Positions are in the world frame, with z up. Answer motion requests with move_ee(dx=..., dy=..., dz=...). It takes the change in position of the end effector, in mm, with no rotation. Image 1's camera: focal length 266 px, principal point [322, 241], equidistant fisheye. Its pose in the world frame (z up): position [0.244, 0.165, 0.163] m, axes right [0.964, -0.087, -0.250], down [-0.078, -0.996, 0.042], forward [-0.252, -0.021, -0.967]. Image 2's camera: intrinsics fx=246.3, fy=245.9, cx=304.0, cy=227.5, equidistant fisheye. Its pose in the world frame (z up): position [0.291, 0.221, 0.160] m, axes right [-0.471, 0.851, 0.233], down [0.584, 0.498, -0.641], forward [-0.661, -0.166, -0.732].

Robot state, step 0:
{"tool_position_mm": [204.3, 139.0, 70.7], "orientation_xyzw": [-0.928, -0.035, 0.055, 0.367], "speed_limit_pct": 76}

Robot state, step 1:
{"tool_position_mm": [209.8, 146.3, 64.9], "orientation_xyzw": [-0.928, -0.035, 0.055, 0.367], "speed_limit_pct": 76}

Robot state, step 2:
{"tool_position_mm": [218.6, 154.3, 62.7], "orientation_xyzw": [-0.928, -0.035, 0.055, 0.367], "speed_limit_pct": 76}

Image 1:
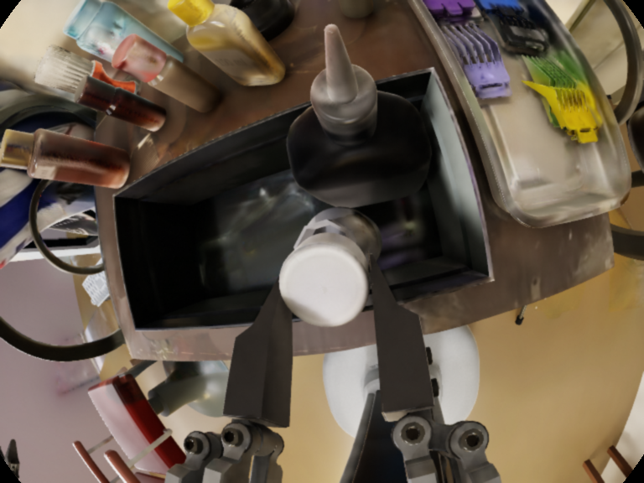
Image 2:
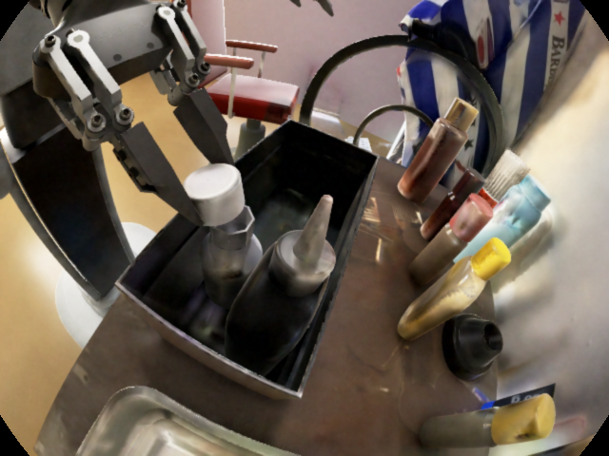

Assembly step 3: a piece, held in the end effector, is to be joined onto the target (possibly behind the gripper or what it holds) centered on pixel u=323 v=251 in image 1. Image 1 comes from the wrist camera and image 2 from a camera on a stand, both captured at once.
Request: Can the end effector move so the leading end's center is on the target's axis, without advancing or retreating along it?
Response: move_ee(dx=-3.3, dy=7.8, dz=0.0)
